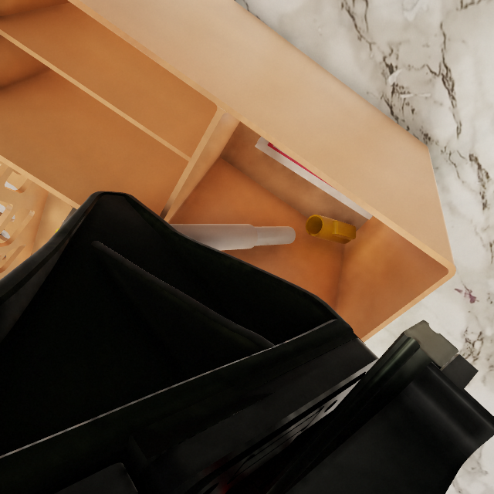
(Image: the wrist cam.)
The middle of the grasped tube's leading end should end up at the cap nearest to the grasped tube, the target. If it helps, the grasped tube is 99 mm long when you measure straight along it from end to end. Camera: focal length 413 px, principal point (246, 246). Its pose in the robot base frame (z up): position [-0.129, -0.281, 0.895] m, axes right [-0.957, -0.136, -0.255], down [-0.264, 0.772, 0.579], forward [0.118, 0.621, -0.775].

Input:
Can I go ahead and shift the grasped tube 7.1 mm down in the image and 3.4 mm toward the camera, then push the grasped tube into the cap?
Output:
Not yet. That move goes the wrong way. Swing the grasped tube's tail end 9° up in the image, pivoting on its leading end. Move the grasped tube 7.1 mm up in the image and 3.4 mm toward the camera. Then slide it straight in.
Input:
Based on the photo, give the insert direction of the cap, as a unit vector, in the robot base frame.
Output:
[-0.57, 0.46, -0.68]
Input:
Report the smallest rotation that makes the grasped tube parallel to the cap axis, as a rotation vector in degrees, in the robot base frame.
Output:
[7, 4, -4]
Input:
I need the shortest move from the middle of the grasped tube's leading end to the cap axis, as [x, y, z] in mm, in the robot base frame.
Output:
[-2.7, -7.0, -2.4]
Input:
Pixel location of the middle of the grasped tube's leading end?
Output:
(288, 235)
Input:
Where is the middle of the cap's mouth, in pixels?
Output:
(314, 225)
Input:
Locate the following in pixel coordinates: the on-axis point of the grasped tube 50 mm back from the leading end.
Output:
(201, 237)
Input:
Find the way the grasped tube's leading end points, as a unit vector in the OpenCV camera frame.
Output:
[0.68, -0.04, 0.74]
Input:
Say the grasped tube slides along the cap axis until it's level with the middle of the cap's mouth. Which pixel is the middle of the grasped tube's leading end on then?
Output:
(304, 238)
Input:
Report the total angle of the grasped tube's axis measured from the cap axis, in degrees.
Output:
9°
